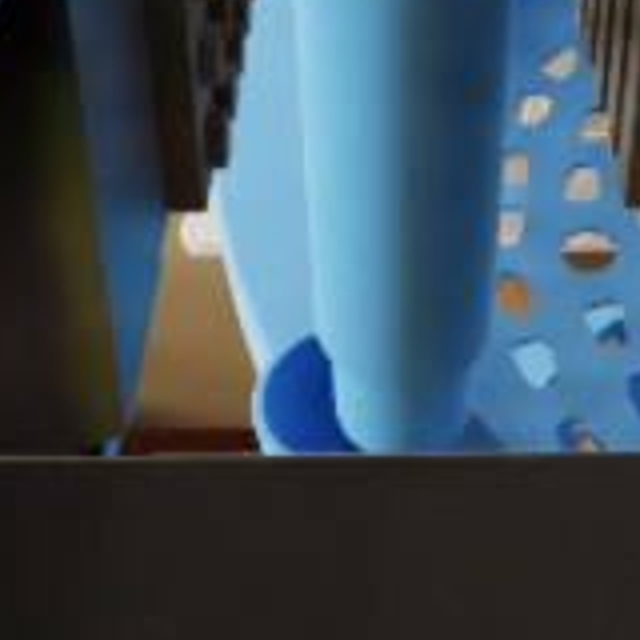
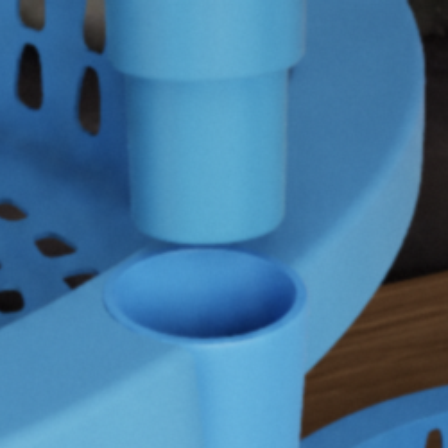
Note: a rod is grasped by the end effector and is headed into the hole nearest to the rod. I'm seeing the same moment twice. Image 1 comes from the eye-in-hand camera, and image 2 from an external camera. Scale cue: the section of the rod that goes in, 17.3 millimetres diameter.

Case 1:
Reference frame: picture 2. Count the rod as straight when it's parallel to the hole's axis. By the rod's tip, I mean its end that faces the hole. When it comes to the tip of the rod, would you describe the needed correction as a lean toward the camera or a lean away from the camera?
Away
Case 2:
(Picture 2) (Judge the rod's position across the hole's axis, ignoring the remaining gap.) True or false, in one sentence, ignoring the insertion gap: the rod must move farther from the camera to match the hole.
False, it must not move farther from the camera.
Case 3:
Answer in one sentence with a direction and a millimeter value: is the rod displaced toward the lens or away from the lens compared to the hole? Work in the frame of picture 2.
It is displaced 10 mm away from the lens.
